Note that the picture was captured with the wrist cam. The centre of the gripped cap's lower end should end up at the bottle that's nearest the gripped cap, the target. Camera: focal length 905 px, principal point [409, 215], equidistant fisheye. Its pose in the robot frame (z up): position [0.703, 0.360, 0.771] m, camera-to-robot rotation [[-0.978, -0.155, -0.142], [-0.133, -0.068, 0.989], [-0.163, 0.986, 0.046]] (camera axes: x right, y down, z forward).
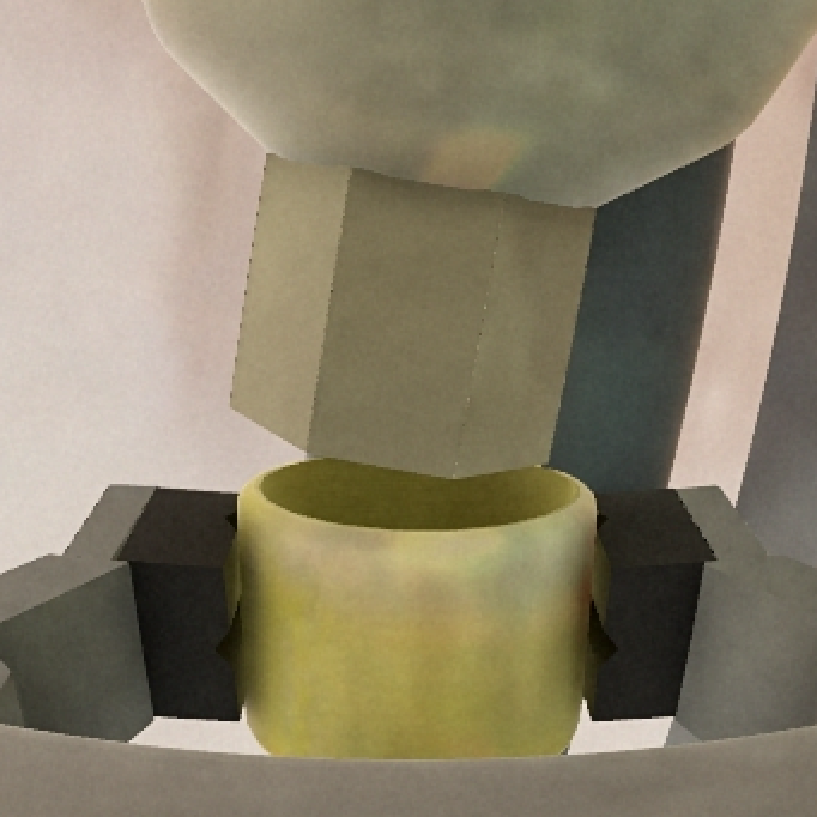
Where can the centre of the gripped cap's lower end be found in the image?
[417, 485]

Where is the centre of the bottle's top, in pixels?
[392, 420]

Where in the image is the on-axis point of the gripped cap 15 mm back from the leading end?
[414, 629]

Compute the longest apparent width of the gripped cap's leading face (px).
360

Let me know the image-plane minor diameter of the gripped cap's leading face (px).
88

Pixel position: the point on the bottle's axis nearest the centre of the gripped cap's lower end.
[379, 499]

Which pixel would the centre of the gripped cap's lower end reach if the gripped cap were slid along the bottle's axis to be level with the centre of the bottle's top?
[430, 410]

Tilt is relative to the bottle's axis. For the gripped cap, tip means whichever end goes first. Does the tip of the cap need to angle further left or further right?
Further right

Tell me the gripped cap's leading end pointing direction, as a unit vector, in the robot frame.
[0.13, 0.12, -0.98]

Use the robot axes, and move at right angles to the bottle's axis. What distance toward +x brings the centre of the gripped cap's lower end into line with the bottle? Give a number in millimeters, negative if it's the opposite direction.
4.2

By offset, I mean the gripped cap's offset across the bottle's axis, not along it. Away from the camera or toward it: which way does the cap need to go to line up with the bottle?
toward

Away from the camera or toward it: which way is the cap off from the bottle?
away

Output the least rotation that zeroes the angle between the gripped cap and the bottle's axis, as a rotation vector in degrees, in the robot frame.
[-7, 8, 0]

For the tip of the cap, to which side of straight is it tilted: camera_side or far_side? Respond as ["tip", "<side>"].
["tip", "far_side"]

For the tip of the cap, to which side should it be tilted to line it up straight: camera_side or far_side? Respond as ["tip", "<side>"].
["tip", "camera_side"]

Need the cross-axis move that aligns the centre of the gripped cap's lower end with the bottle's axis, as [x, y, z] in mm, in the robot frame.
[4.2, -4.9, 0.0]
